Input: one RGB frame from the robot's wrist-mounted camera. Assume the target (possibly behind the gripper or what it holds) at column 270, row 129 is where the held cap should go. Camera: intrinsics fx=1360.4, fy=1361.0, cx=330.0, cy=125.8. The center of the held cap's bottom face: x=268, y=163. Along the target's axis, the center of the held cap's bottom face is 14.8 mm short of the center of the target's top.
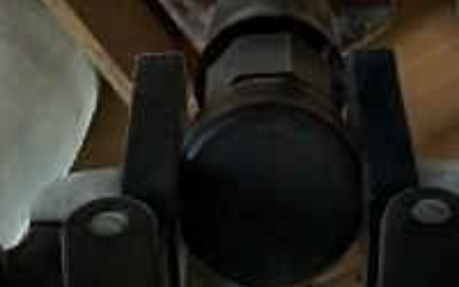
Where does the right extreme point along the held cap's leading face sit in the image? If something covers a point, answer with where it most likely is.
x=357, y=163
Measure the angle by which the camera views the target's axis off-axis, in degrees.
30°
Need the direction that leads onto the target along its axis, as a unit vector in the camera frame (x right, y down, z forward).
[-0.04, -0.50, 0.87]
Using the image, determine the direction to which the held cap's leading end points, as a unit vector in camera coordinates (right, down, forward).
[-0.06, -0.25, 0.97]
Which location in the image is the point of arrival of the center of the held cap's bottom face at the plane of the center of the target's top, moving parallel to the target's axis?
x=268, y=115
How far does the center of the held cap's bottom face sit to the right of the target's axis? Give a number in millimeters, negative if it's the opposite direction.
0
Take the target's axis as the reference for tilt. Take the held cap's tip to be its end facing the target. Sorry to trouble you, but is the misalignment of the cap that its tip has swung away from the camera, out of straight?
Yes
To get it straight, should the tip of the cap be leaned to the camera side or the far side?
Lean it 16° to the camera side.
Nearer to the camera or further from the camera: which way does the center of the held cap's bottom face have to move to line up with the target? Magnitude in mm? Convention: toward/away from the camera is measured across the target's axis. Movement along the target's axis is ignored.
further, 3 mm
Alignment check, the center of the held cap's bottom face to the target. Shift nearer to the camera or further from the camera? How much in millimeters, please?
further, 3 mm
